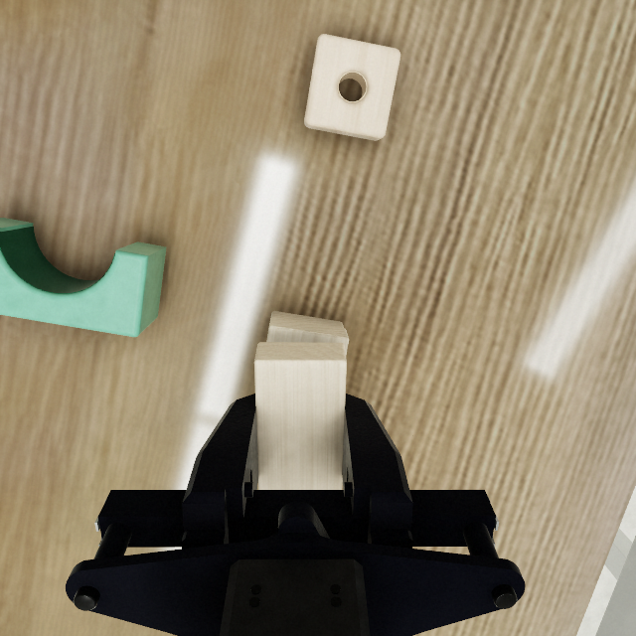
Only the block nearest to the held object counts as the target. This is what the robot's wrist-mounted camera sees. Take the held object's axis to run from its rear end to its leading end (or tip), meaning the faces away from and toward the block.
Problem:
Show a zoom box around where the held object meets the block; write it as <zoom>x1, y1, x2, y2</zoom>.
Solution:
<zoom>170, 260, 440, 530</zoom>
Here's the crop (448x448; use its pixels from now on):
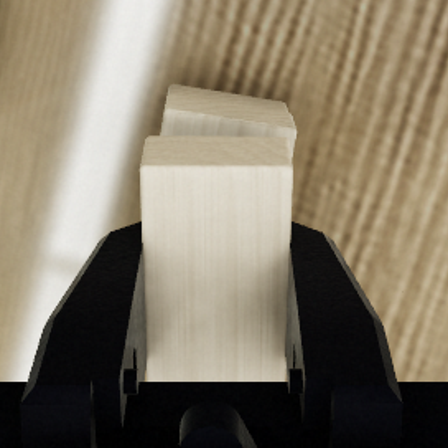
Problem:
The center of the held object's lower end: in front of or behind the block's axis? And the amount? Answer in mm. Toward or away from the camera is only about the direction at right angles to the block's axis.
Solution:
Behind, 0.2 mm
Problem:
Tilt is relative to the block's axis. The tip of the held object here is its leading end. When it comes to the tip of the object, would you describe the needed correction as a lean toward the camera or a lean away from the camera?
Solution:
Away
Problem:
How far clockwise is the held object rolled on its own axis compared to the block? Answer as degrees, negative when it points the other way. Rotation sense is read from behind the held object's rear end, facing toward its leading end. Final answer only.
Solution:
-9.2
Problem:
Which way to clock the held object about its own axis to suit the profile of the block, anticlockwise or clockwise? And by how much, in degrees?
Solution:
Clockwise, 9.2 degrees
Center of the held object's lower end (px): (217, 262)
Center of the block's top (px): (209, 249)
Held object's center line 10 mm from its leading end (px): (216, 290)
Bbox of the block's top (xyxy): [123, 106, 299, 381]
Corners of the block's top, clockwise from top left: (163, 106), (299, 128), (251, 381), (123, 363)
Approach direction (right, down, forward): [-0.03, -0.24, 0.97]
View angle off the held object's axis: 32.7 degrees
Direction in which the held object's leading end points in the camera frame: [-0.01, -0.39, 0.92]
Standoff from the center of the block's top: 6.3 mm
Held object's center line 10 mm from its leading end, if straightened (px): (217, 283)
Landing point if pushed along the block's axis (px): (217, 250)
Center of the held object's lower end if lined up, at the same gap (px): (208, 261)
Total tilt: 9.1 degrees
